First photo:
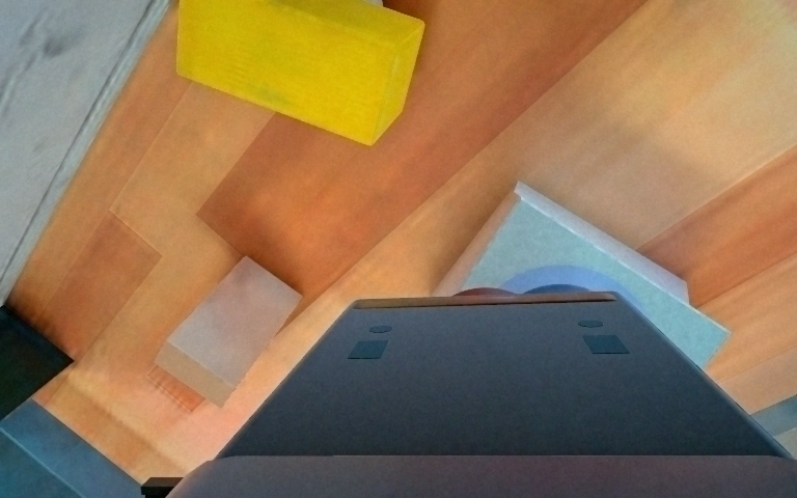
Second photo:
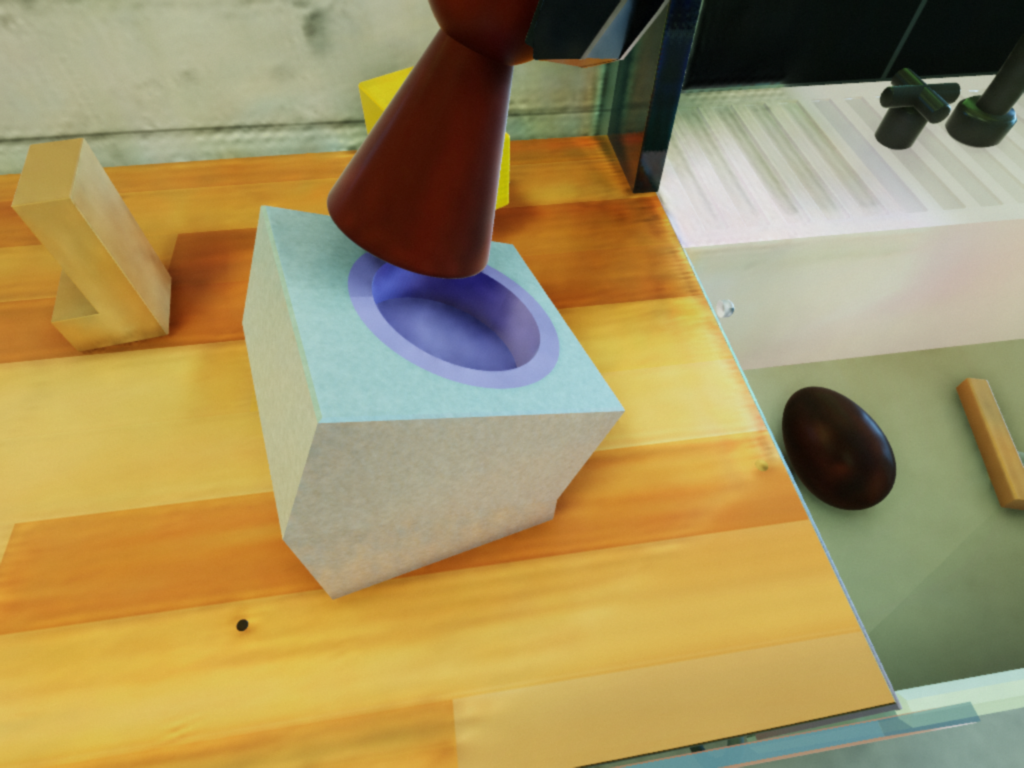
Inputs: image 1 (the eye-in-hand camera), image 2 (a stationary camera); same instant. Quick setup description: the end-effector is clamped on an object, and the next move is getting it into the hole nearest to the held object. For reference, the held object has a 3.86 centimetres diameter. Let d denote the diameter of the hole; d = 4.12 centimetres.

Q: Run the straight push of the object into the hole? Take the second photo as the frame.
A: Not yet. Swing the object's rear end 2.5° toward the camera, pivoting on its leading end. Move the object 17 mm right and 10 mm toward the camera. Then slide it straight in.
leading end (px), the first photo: x=486, y=359
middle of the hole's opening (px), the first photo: x=559, y=358
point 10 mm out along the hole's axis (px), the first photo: x=564, y=369
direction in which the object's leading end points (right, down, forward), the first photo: [0.13, -0.07, 0.99]
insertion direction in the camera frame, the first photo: [0.13, -0.12, 0.98]
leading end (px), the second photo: x=410, y=231
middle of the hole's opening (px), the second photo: x=460, y=308
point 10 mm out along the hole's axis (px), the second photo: x=475, y=274
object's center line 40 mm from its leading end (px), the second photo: x=475, y=53
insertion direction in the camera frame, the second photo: [-0.40, 0.70, 0.60]
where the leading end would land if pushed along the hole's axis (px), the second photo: x=400, y=259
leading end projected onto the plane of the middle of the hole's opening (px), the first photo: x=486, y=350
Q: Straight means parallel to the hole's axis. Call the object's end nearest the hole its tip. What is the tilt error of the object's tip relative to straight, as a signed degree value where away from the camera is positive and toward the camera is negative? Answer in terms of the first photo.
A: +2.6°
